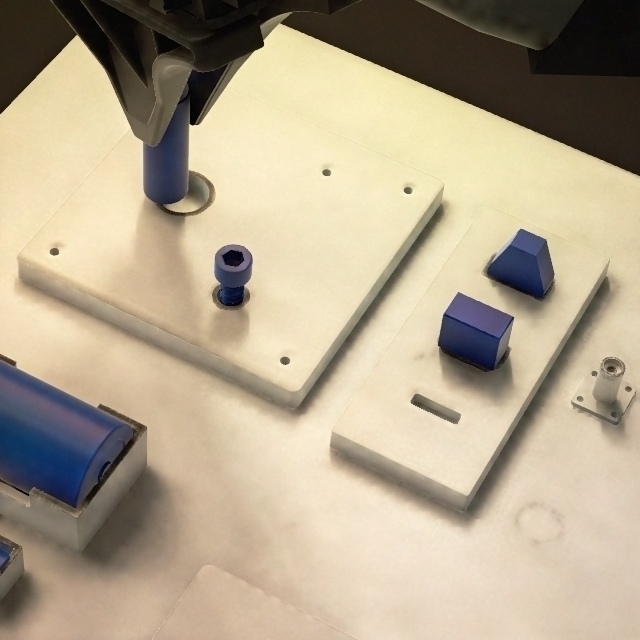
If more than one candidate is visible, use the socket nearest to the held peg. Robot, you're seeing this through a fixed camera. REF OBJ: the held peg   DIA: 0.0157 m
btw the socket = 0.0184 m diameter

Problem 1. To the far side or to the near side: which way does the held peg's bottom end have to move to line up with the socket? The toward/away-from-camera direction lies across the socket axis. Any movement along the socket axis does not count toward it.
far side
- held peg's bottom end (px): [165, 188]
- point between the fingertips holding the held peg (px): [169, 129]
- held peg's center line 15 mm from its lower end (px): [165, 159]
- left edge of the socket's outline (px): [156, 192]
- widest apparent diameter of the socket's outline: 53 px
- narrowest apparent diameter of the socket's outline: 39 px
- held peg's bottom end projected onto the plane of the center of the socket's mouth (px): [165, 197]
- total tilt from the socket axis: 1°
